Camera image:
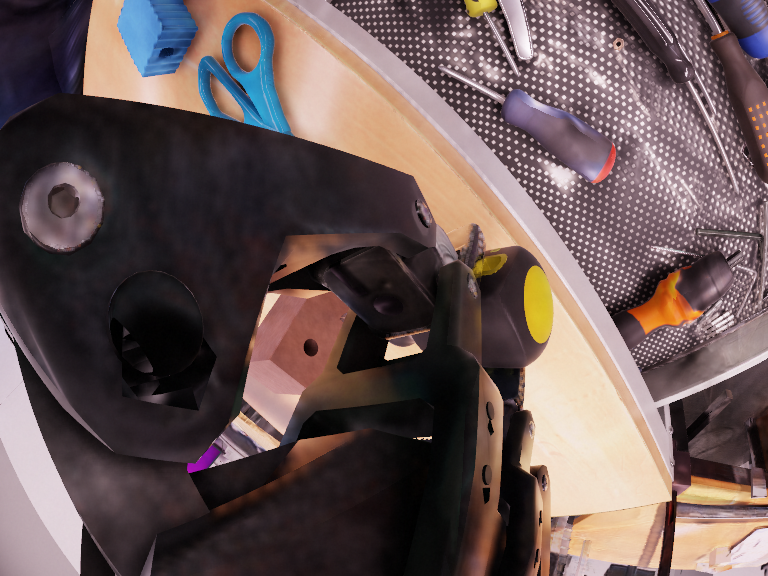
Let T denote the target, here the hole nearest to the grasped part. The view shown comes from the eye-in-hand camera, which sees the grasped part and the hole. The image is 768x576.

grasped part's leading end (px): (341, 318)
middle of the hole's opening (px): (311, 347)
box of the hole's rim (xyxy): [303, 338, 318, 356]
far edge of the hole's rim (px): (318, 346)
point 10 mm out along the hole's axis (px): (324, 345)
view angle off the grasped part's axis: 34°
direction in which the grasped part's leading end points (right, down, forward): [-0.65, 0.10, 0.75]
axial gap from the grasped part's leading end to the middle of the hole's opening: 2.7 mm
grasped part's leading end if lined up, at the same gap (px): (314, 347)
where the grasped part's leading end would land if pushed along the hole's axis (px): (338, 319)
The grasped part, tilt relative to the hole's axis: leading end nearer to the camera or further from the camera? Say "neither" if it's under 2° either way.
further
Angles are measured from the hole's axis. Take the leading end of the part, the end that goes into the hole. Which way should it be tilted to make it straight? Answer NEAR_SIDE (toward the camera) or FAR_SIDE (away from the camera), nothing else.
NEAR_SIDE
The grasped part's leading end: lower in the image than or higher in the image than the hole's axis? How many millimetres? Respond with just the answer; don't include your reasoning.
10.2 mm higher
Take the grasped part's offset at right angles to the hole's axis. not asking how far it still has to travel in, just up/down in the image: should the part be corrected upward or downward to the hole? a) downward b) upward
a
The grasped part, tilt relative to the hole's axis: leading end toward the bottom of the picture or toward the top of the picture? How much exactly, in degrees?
6° up
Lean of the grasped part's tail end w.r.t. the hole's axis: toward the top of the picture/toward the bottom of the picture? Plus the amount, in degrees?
6° down
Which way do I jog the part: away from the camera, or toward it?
toward
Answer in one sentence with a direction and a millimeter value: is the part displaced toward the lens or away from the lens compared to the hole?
It is displaced 19.1 mm away from the lens.
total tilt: 10°
